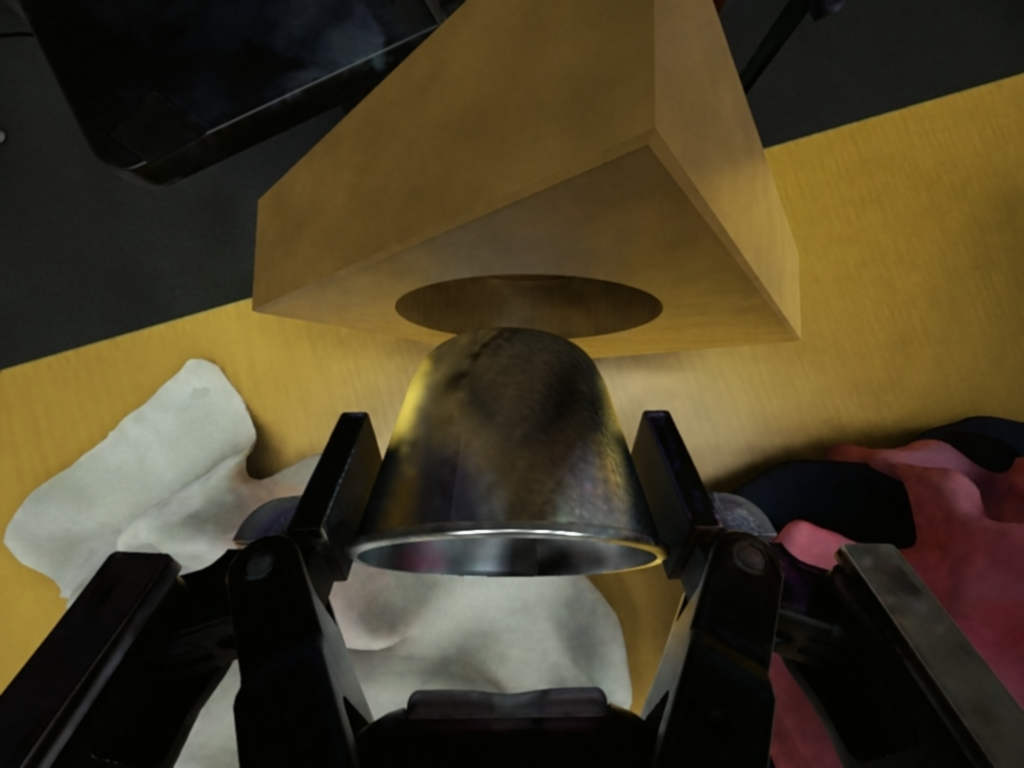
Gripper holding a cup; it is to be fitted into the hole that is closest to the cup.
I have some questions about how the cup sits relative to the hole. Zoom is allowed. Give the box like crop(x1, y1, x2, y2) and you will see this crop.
crop(330, 170, 800, 640)
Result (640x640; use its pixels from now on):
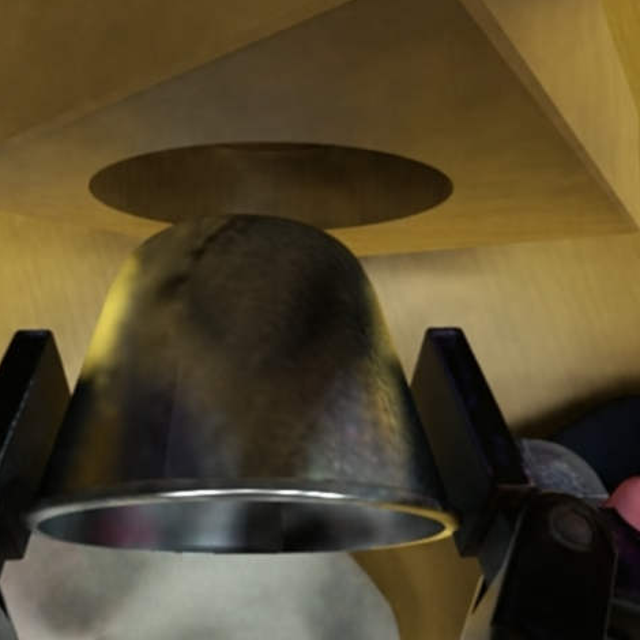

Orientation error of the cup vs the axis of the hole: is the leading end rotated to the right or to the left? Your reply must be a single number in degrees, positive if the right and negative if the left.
-1

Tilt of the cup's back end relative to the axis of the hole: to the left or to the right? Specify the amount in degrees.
1° right

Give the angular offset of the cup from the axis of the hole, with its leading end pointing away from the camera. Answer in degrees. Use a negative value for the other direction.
27

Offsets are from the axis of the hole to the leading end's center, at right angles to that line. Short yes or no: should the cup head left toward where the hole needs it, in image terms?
No

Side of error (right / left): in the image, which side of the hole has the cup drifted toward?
Left

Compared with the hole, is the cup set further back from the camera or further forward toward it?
Further back

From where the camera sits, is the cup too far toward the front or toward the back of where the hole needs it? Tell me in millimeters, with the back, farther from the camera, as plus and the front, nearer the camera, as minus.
+26 mm
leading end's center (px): (243, 283)
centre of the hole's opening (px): (268, 201)
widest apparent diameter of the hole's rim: 364 px
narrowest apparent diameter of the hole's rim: 89 px
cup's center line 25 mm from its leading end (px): (242, 381)
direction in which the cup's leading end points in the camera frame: [0.00, -0.86, 0.51]
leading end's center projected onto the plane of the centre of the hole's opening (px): (244, 225)
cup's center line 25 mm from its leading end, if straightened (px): (241, 387)
